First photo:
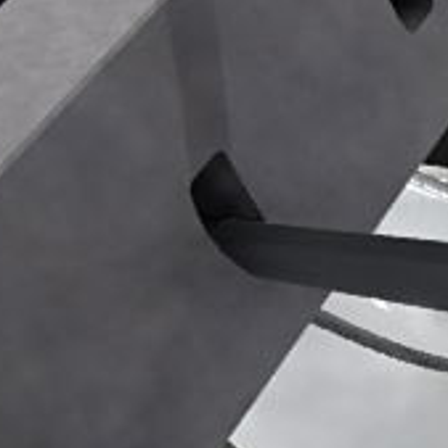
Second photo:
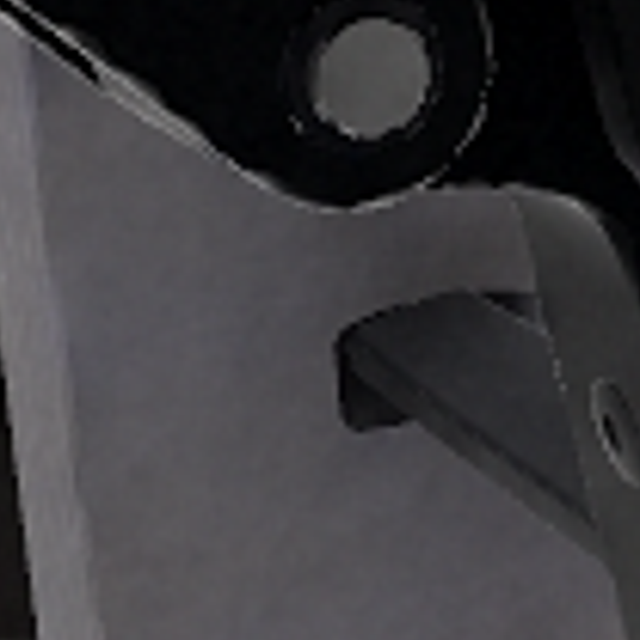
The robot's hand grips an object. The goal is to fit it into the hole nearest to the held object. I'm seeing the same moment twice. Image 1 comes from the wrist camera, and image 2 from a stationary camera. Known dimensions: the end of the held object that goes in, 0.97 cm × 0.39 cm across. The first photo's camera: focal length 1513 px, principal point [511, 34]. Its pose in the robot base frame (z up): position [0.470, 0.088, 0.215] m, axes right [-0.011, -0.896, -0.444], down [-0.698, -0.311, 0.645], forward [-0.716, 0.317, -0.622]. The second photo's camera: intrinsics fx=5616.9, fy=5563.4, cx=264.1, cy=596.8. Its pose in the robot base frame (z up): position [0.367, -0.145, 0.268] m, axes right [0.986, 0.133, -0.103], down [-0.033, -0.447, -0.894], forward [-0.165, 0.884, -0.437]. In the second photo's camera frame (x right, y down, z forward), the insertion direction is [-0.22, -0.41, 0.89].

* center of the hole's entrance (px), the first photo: [226, 209]
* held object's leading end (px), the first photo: [234, 248]
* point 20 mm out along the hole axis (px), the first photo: [351, 228]
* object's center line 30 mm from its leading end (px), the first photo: [401, 273]
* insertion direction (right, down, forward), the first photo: [-0.83, -0.04, 0.55]
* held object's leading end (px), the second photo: [405, 325]
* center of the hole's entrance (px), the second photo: [446, 355]
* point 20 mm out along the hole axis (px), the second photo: [531, 478]
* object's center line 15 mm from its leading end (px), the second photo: [498, 388]
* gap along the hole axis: 2.3 mm
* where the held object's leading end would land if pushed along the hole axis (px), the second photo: [396, 312]
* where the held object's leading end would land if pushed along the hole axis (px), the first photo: [220, 245]
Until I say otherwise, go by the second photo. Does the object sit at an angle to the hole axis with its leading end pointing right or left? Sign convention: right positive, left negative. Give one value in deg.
-7
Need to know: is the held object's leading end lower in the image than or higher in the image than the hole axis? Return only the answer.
higher
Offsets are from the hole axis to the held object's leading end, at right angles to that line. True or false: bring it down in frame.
True
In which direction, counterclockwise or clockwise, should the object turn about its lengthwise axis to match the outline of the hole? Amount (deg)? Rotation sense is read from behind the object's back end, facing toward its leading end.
clockwise, 9°
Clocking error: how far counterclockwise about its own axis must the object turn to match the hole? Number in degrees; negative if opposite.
-9
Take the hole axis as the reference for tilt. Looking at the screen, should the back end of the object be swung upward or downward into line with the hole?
downward
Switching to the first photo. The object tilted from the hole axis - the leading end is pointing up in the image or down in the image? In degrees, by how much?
down, 1°
